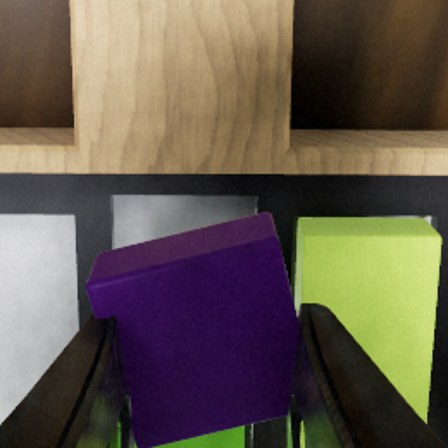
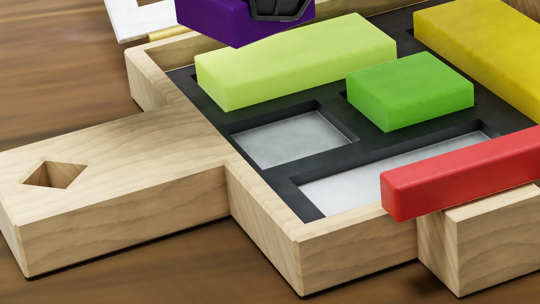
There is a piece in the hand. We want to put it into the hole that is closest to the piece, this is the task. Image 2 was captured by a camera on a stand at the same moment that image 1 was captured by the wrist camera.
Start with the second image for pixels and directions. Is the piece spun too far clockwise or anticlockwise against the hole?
anticlockwise

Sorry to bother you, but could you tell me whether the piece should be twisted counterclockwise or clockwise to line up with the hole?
Clockwise

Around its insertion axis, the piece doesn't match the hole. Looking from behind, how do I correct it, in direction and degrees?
Clockwise by 14.5°

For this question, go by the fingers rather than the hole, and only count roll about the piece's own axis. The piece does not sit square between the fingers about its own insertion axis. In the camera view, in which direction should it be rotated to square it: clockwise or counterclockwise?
Clockwise

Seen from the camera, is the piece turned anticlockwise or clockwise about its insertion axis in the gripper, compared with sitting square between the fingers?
Anticlockwise

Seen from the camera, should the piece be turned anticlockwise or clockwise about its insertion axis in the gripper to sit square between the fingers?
Clockwise

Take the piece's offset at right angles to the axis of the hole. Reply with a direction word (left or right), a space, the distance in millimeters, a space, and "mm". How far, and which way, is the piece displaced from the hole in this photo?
left 8.6 mm

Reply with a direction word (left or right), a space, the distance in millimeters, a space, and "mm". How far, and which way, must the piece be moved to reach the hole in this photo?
right 8.6 mm

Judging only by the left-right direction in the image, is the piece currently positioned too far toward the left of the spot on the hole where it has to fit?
Yes

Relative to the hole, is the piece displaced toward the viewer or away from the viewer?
Away from the viewer

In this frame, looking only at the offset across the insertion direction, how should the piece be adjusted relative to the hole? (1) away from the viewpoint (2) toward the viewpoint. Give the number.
2
